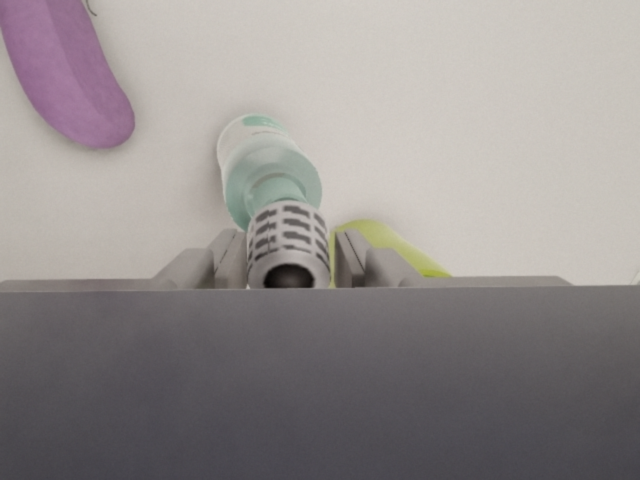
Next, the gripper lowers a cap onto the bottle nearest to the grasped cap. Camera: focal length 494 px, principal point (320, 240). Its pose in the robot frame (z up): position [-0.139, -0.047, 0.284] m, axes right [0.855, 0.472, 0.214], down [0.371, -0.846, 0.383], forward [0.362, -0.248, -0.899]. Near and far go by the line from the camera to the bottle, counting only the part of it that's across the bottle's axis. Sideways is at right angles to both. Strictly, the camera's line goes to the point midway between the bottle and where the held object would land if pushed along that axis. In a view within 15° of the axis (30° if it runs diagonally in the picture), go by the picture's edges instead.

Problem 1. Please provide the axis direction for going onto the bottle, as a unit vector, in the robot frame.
[0.00, 0.00, -1.00]
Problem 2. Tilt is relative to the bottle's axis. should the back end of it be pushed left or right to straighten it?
right
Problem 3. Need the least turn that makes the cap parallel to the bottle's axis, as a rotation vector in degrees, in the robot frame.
[-19, 0, 0]
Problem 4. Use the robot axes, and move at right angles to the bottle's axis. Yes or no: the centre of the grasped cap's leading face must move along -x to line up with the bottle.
no
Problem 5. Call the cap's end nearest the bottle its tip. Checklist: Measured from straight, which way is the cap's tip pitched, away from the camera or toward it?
The tip is pitched 13.0° toward the camera.
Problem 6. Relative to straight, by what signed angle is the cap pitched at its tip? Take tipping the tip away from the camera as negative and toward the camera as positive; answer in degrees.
+13.0°
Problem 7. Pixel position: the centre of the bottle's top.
(285, 220)
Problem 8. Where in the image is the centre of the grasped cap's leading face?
(288, 233)
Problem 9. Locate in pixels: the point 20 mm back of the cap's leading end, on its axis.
(289, 274)
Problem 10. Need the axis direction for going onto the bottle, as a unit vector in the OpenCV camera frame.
[-0.21, -0.38, 0.90]
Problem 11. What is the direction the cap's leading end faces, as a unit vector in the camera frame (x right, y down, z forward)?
[-0.05, -0.64, 0.77]
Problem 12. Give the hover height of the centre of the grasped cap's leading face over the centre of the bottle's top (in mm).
12 mm
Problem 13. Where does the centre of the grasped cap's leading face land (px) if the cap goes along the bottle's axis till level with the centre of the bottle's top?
(283, 221)
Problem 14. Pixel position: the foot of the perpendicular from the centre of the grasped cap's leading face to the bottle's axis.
(291, 232)
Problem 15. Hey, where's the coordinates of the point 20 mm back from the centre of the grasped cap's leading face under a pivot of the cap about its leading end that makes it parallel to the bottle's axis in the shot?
(299, 258)
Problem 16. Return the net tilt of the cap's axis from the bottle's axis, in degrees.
19.0°
